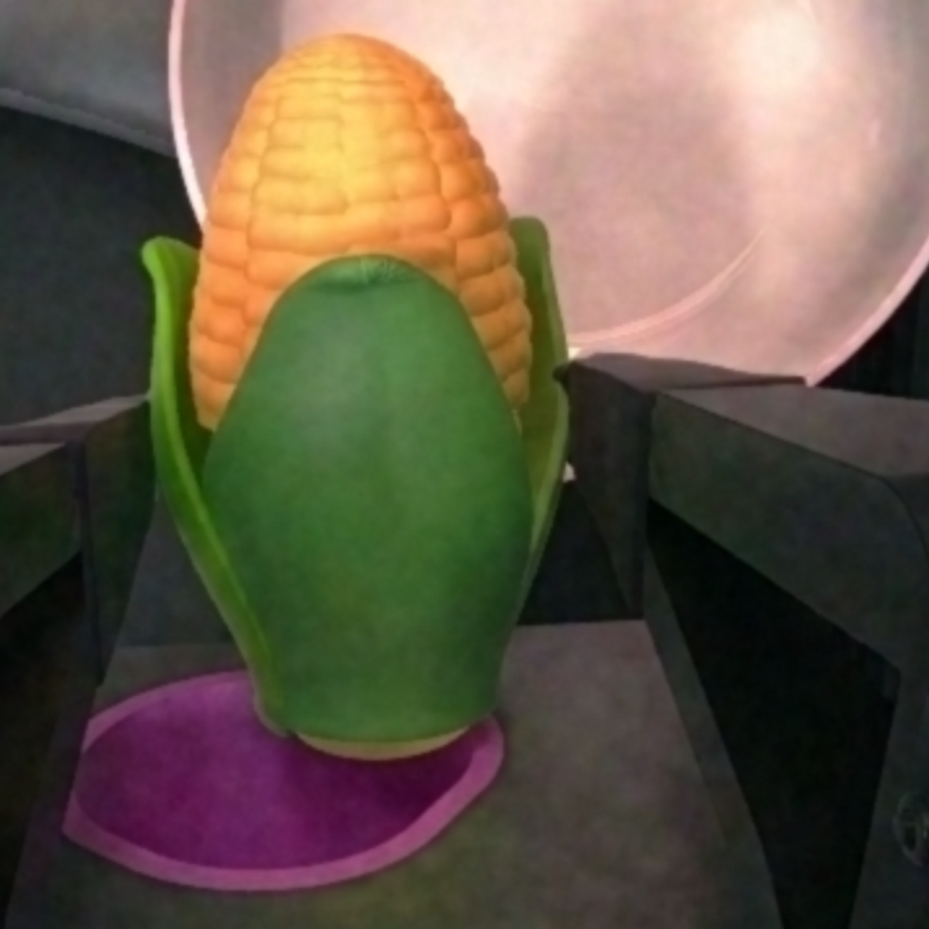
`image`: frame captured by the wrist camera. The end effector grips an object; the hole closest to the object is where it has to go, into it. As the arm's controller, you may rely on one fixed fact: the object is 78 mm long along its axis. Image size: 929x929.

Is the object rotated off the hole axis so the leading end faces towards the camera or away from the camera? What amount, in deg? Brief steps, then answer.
Leading end at (382, 715)
50 mm back along its center line: (361, 304)
If it were straight, that would be at (360, 304)
The difference has a component of 0.4 px towards the camera
At about 1.66 px/mm, that's 0.4 / 1.66 = 0.2 mm
Its rear end leans asin(0.2 / 50) = 0° that way
=> 0°
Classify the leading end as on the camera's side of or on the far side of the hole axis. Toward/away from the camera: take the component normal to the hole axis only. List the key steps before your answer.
Leading end at (382, 715), hole at (277, 755)
Gap along the axis ≈ 0.9 mm
Pushed straight in, it lands at (383, 722)
Its miss has a component of 25.0 px away from the camera
Scale that way ≈ 4.04 px/mm
Offset = 25.0 / 4.04 = 6.2 mm
=> far side
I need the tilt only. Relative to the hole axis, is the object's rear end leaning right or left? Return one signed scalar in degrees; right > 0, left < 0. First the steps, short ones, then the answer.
Leading end at (382, 715)
50 mm back along its center line: (361, 304)
If it were straight, that would be at (360, 304)
The difference has a component of 1.4 px right
At about 9.18 px/mm, that's 1.4 / 9.18 = 0.2 mm
Its rear end leans asin(0.2 / 50) = 0° that way
=> 0
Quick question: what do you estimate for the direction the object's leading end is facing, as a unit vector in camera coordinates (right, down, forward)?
[0.05, 0.94, 0.33]
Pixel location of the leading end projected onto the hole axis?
(276, 748)
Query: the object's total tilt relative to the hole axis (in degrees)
0°
